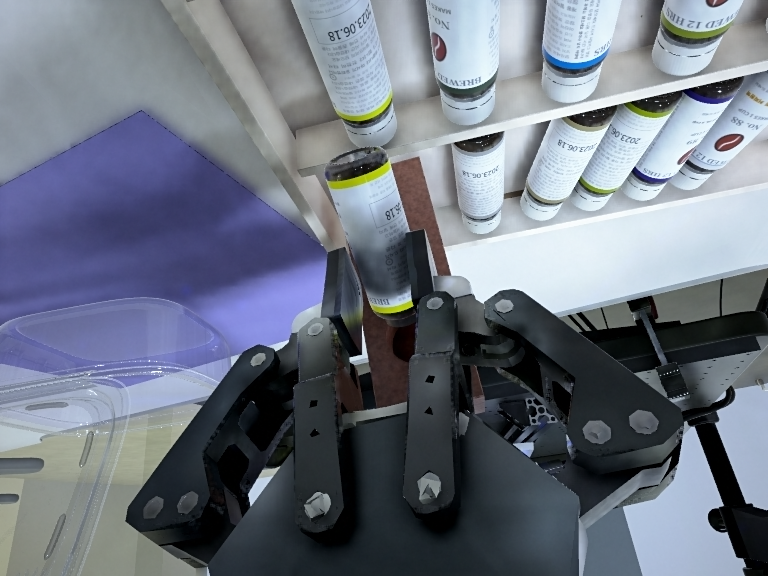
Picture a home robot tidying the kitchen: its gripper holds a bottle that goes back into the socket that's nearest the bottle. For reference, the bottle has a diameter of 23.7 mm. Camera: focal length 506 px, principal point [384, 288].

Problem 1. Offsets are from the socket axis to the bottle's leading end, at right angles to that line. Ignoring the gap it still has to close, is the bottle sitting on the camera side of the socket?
No
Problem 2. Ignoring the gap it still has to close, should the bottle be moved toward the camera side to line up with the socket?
Yes
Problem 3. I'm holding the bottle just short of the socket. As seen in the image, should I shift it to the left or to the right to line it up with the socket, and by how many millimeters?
To the right, 2 mm
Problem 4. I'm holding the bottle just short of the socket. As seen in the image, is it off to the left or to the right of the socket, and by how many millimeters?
To the left, 2 mm
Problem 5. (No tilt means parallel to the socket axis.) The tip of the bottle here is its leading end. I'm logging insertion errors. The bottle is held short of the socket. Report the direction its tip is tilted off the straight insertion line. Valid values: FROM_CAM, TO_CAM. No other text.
TO_CAM
